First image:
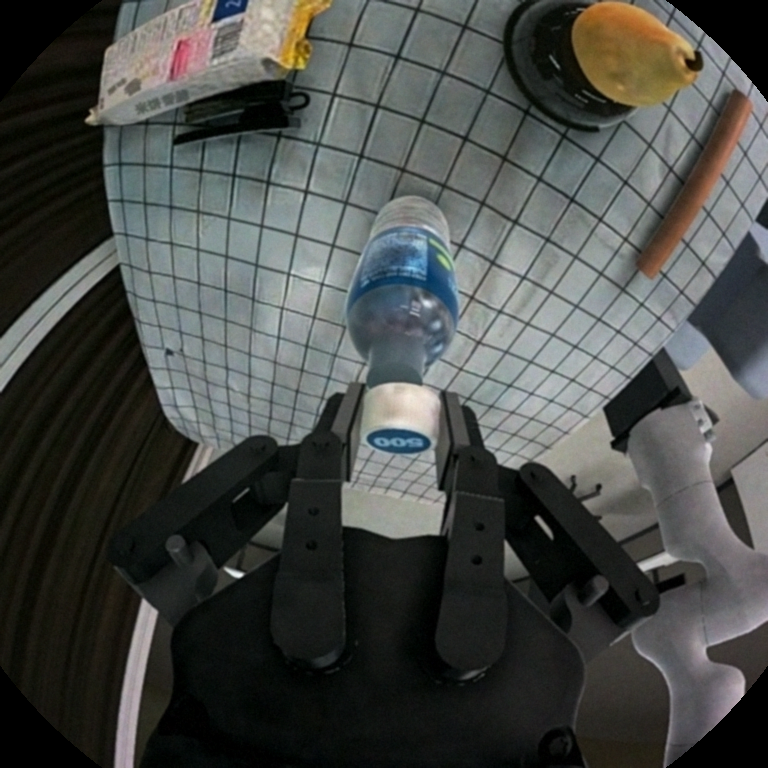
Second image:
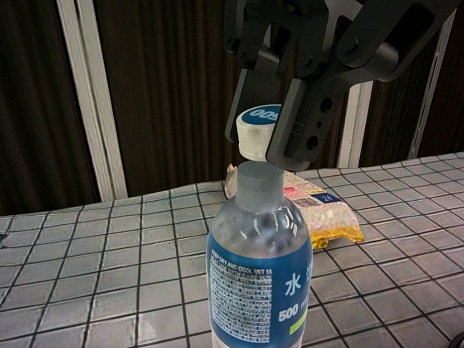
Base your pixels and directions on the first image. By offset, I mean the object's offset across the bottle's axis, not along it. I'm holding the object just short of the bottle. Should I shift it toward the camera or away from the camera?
I should shift it away from the camera.
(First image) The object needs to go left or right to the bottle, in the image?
Left
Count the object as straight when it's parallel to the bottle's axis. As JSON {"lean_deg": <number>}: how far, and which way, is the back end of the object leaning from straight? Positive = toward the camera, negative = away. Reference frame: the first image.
{"lean_deg": -9.6}
